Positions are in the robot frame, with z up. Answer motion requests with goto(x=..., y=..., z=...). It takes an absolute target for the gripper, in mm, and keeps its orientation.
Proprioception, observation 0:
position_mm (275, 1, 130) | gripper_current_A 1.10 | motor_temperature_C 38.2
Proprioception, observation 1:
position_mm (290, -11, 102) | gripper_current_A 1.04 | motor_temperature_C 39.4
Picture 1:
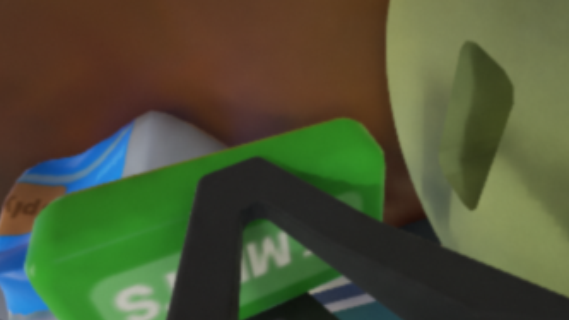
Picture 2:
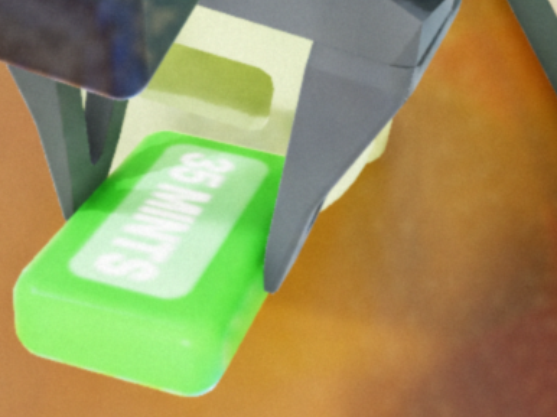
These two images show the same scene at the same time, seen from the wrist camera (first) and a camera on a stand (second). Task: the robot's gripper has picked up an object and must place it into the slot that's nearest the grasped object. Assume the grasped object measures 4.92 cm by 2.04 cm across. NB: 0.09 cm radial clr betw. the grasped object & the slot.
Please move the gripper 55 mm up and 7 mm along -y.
goto(x=290, y=-18, z=157)
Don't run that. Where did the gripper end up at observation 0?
(275, 1, 130)
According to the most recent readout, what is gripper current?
1.04 A
